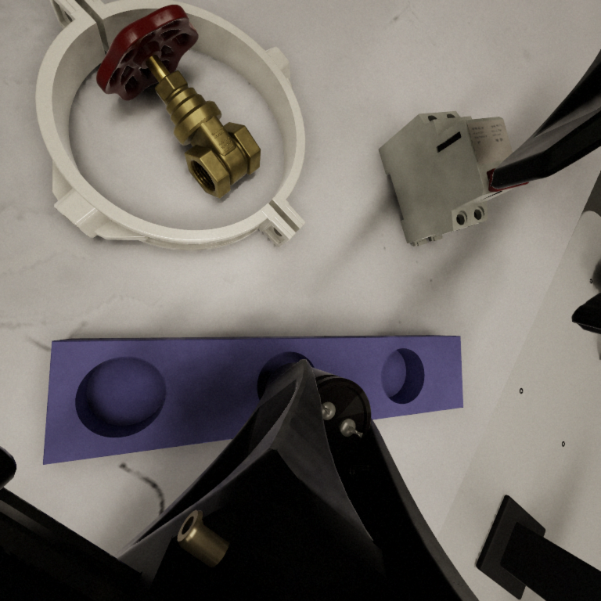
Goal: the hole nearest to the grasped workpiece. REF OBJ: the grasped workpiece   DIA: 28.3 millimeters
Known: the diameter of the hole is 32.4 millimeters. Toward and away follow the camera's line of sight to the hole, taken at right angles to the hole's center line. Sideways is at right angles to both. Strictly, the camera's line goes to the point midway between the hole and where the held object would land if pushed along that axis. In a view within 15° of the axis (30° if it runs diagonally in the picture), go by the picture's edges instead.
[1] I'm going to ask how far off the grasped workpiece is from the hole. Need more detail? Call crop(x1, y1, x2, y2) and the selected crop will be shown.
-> crop(200, 330, 350, 480)
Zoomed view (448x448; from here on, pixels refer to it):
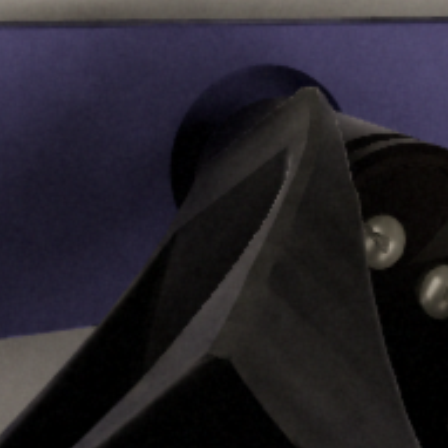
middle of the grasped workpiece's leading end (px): (274, 181)
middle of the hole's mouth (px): (264, 162)
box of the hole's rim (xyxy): [170, 64, 352, 262]
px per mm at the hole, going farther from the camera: 5.5
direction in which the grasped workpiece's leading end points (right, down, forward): [-0.36, 0.08, 0.93]
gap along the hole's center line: 0.3 mm
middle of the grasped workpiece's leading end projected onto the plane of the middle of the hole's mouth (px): (273, 181)
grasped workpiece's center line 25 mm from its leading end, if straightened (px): (336, 216)
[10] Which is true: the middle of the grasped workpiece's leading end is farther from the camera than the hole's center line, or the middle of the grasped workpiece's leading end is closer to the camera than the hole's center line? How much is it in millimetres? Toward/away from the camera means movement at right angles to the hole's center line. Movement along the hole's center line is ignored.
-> 3.0 mm farther
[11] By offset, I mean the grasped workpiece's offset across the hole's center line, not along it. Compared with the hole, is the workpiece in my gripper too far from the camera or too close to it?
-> It's too far from the camera.
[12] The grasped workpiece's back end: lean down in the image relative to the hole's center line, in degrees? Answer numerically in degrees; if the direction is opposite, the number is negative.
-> 0.9
